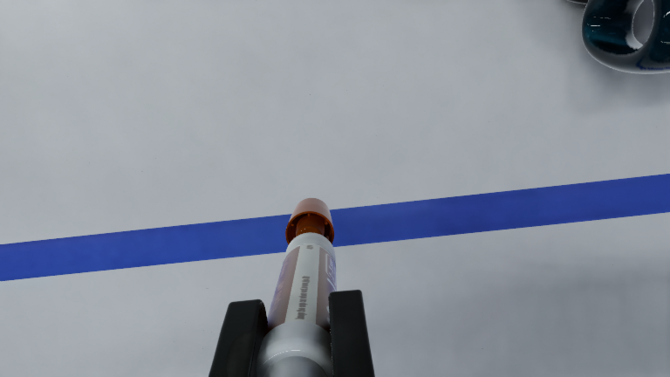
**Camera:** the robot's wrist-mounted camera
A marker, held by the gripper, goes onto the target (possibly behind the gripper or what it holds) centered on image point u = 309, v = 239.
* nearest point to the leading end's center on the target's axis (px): [308, 246]
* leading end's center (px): [310, 256]

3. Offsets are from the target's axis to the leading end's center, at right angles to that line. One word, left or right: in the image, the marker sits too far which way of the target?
right

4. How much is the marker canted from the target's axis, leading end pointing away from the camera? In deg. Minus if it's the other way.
8

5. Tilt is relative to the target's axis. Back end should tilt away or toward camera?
away

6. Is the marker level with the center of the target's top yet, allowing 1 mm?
no
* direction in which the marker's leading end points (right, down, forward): [-0.02, -0.14, 0.99]

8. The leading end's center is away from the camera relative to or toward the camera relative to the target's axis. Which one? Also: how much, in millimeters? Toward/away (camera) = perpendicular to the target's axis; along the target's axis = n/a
away, 3.7 mm
